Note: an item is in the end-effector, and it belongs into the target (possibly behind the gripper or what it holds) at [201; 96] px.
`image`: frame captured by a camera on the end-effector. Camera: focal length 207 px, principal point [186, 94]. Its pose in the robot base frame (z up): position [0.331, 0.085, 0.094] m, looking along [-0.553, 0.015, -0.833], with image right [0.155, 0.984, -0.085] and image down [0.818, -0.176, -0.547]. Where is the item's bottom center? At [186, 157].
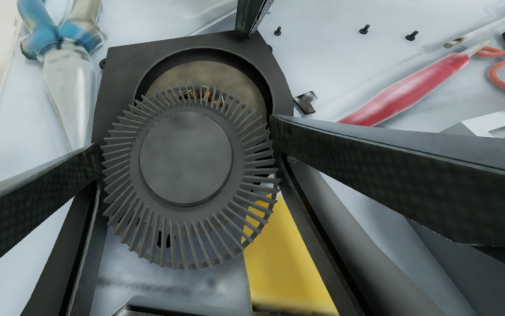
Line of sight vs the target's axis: 32.8°
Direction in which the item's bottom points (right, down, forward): [0.10, 0.56, 0.82]
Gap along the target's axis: 0.62 cm
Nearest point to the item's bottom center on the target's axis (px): [200, 88]
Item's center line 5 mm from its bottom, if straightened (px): [185, 152]

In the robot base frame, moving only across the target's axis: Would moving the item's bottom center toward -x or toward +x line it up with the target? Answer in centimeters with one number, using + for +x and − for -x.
-2.73

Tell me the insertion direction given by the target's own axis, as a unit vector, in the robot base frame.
[0.00, 0.00, -1.00]

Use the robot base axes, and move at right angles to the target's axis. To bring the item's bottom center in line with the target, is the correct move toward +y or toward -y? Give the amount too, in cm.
+y, 1.04 cm

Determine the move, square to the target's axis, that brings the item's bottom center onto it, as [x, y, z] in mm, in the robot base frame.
[-27.3, 10.4, 0.0]

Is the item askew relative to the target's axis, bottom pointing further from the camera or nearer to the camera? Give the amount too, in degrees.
Nearer, 1.2°

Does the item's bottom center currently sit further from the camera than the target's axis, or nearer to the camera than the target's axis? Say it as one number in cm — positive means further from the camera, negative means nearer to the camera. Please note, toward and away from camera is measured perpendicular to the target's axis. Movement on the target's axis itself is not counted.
-2.80
